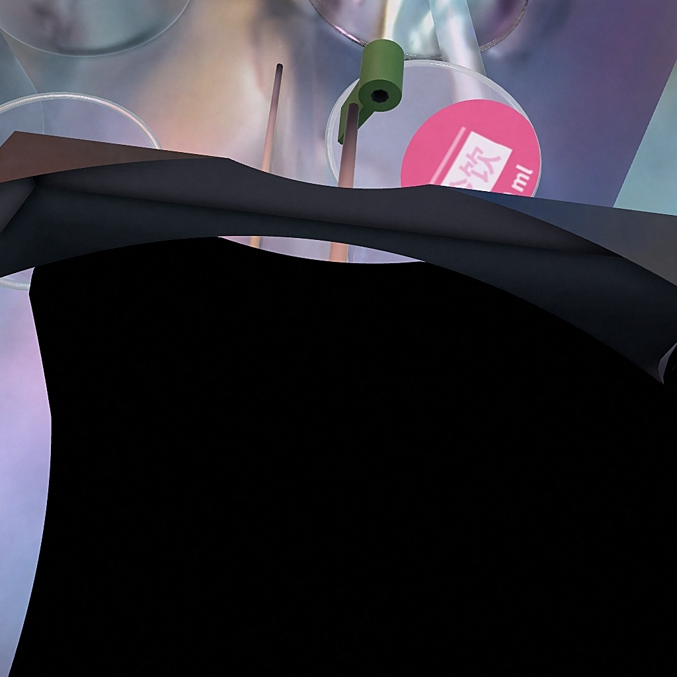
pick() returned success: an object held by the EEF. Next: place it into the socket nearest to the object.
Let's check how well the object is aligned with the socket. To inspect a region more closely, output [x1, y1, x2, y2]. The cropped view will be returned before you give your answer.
[310, 70, 420, 180]
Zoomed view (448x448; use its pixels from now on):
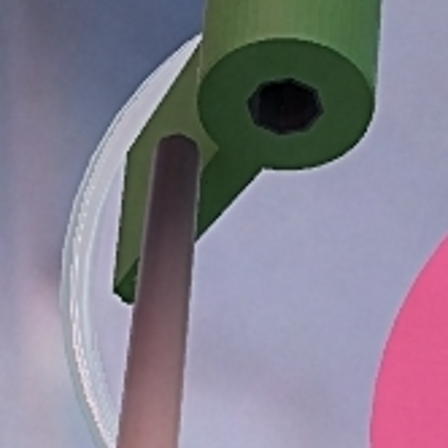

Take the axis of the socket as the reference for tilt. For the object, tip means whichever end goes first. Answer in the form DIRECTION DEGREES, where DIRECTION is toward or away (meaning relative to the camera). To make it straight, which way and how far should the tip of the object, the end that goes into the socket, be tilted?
toward 19

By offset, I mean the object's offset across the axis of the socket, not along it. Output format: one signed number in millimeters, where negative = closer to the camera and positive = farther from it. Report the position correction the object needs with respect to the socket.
-2.8

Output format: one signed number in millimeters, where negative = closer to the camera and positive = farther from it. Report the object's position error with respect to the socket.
2.8

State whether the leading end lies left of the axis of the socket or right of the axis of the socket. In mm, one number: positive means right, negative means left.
-10.0

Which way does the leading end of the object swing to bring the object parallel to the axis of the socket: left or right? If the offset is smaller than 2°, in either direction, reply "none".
none
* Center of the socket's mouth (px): [285, 107]
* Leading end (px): [176, 156]
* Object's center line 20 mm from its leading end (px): [164, 274]
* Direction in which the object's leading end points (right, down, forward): [0.07, -0.80, 0.60]
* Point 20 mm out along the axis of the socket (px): [271, 280]
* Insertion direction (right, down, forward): [0.09, -0.95, 0.31]
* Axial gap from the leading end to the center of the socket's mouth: 4.3 mm
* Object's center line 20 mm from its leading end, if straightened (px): [160, 329]
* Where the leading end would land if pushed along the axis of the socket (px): [180, 120]
